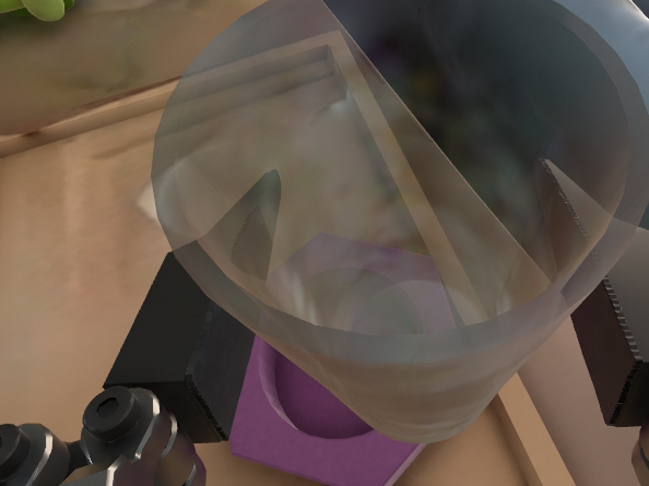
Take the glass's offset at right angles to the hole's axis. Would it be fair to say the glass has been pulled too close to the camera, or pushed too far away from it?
pulled
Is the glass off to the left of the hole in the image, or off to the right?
It's off to the right.
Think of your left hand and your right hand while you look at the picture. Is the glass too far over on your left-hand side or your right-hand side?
It's too far over on the right-hand side.
